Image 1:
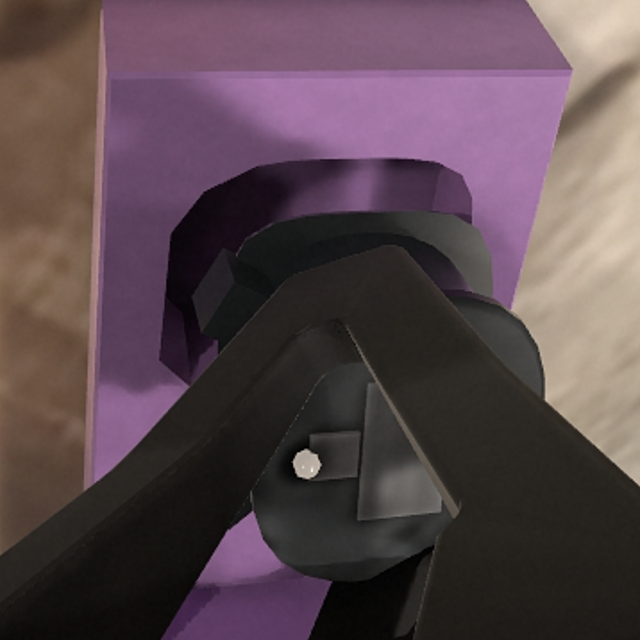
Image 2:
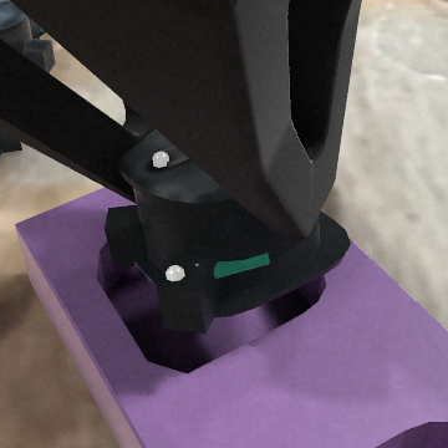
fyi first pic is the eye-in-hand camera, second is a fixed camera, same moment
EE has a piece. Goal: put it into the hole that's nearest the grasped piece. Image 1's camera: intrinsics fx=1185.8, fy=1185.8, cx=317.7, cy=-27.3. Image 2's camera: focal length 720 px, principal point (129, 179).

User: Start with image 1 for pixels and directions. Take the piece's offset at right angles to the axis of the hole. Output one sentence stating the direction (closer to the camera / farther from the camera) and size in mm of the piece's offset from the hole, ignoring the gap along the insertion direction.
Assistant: The piece is 4.2 mm farther from the camera.
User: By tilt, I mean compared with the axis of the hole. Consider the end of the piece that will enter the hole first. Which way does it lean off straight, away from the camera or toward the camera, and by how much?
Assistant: Away from the camera, 14°
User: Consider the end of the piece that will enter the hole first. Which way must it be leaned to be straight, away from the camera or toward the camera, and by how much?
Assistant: Toward the camera, 14°
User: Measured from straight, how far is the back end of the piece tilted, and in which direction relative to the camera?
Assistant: 14°, toward the camera
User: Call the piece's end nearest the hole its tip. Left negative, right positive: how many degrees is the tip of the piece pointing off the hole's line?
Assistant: -6°
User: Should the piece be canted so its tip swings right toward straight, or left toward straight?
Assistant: Right
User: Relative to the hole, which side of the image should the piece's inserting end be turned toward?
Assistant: Right
